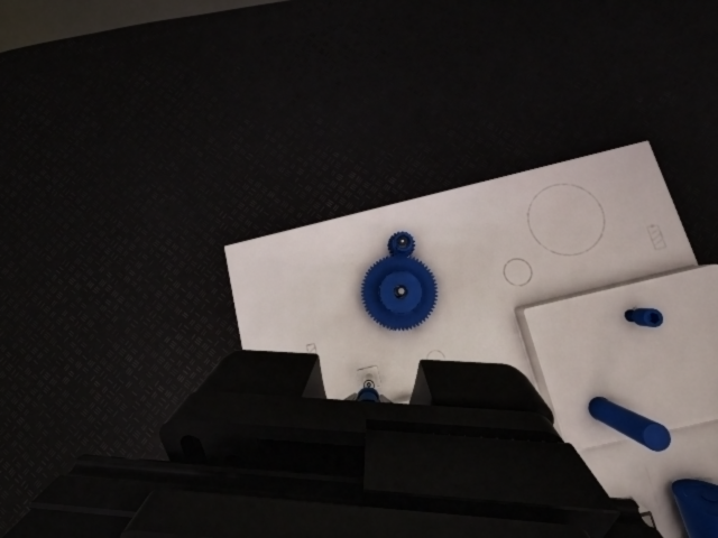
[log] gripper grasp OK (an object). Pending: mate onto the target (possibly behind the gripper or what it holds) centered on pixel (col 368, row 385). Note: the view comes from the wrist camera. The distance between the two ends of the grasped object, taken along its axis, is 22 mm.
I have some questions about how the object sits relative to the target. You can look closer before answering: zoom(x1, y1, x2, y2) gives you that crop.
zoom(300, 330, 420, 450)
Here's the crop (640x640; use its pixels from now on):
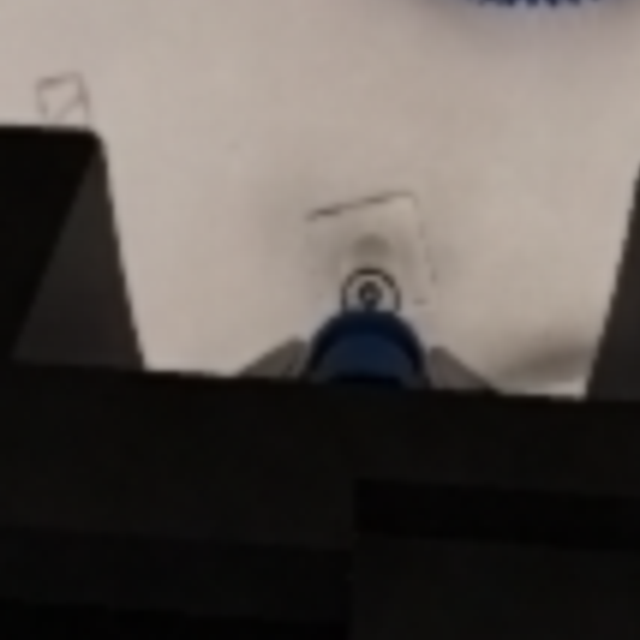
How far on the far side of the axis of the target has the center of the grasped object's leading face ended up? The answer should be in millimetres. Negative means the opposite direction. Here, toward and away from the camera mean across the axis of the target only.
-4.0
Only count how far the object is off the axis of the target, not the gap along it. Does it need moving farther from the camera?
Yes.
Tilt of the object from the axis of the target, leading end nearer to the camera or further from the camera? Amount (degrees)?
Unclear from this view: probably between 28.0° nearer and 8.0° further. A closer look or another angle would help.
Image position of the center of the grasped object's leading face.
(366, 368)
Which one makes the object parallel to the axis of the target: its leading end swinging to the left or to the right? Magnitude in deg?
Can't tell exactly from this view: probably between 15.0° left and 21.0° right. A closer look or another angle would help.
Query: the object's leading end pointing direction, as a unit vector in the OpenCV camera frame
[0.05, 0.07, 1.00]
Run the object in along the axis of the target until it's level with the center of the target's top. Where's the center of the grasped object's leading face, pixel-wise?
(369, 271)
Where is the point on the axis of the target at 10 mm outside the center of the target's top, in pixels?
(369, 327)
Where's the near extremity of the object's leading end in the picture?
(368, 304)
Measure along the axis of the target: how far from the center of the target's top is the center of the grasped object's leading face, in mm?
32.8 mm
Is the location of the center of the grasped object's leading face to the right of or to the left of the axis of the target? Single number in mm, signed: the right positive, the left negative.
-0.2
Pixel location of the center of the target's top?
(369, 300)
